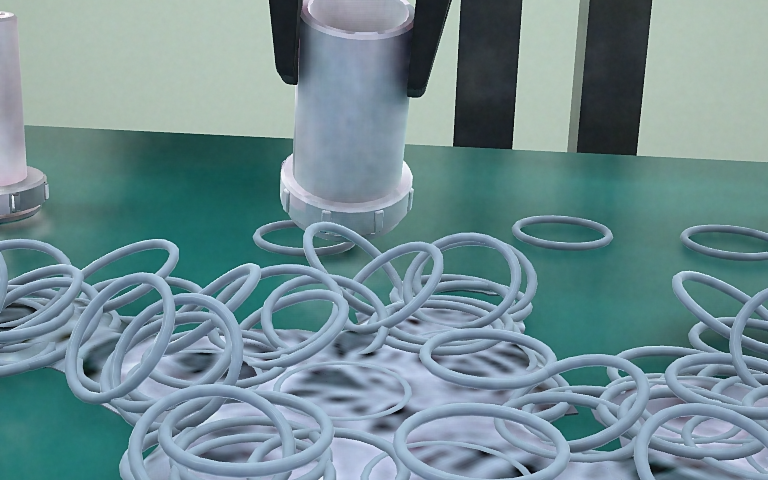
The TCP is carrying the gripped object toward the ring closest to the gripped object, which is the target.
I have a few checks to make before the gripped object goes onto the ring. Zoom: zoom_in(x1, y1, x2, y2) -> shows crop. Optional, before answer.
zoom_in(200, 0, 540, 340)
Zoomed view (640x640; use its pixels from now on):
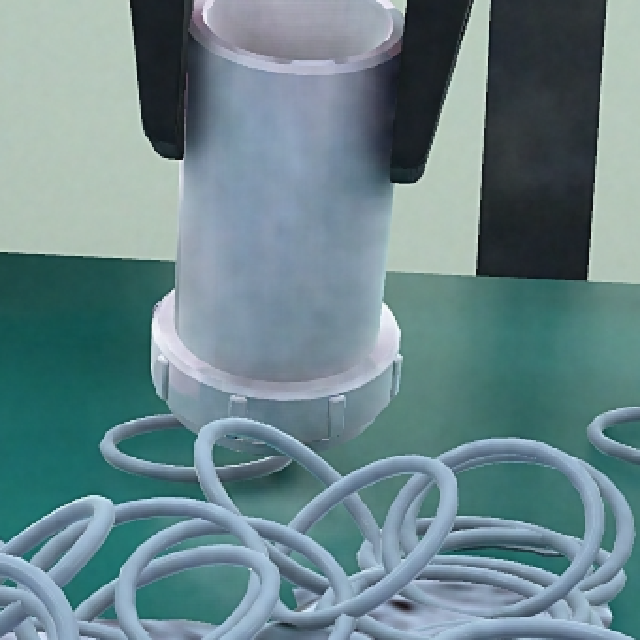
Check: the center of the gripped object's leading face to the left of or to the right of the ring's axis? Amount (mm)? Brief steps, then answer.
Bottom at (272, 395), ring at (198, 440)
Gap along the axis ≈ 5.9 mm
Pushed straight on, it lands at (270, 441)
Its miss has a component of 73.0 px to the right
Scale that way ≈ 8.12 px/mm
Offset = 73.0 / 8.12 = 9.0 mm
So: 9.0 mm right
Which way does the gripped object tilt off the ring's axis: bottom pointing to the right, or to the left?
Left
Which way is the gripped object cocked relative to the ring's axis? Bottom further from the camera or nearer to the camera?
Further
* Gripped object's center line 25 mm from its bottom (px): (284, 219)
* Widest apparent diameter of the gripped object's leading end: 216 px
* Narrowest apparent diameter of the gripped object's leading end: 124 px
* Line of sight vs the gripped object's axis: 55°
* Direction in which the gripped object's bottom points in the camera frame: [-0.08, 0.80, 0.59]
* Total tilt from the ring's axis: 19°
